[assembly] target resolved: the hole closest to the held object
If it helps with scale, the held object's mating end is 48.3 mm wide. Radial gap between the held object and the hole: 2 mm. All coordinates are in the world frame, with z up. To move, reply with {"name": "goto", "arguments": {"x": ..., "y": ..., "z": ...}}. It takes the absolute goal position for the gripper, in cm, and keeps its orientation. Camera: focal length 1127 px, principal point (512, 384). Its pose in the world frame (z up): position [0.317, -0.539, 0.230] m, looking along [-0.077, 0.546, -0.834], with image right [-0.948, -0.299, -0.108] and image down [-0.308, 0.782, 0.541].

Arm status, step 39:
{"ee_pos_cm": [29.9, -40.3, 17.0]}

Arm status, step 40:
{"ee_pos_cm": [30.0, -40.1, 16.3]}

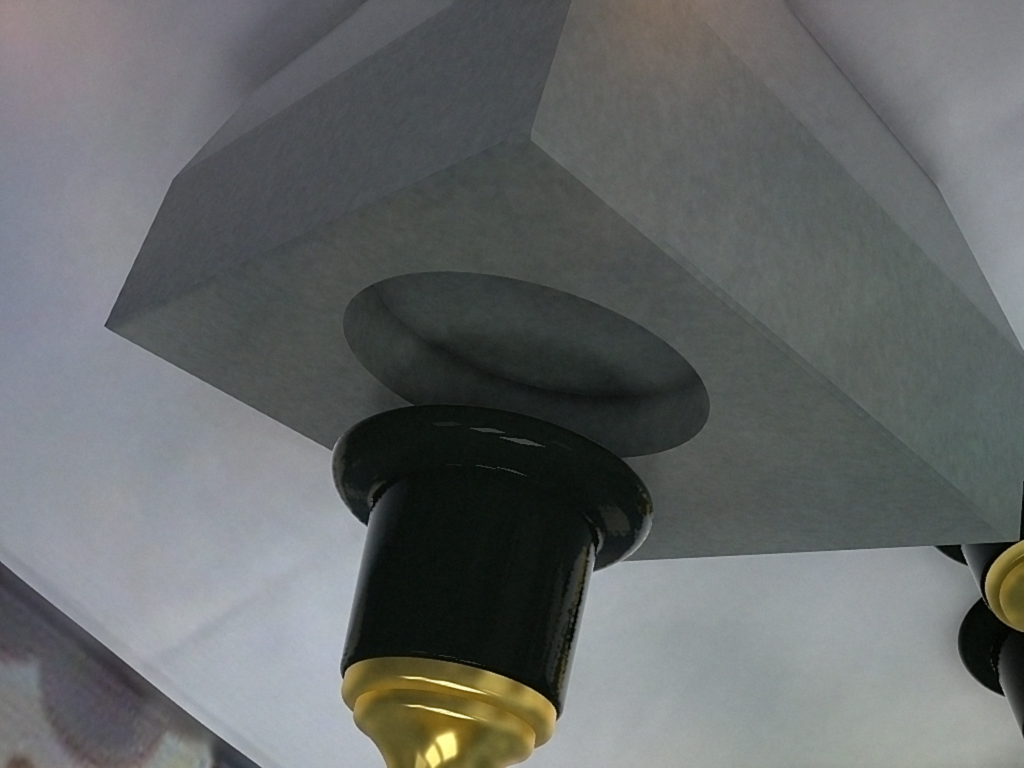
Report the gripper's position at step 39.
[29.9, -40.3, 17.0]
